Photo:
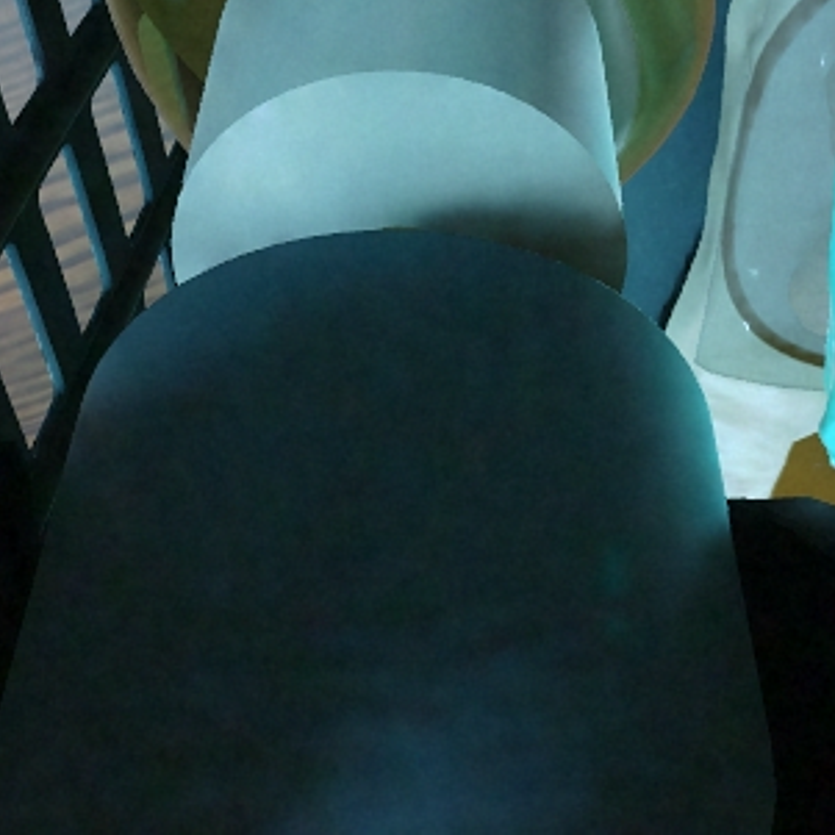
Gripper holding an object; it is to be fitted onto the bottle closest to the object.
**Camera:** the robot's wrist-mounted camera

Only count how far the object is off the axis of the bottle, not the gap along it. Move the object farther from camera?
No
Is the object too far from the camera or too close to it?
Too far from the camera, by 3 mm.
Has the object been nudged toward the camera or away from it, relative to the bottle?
Away from it
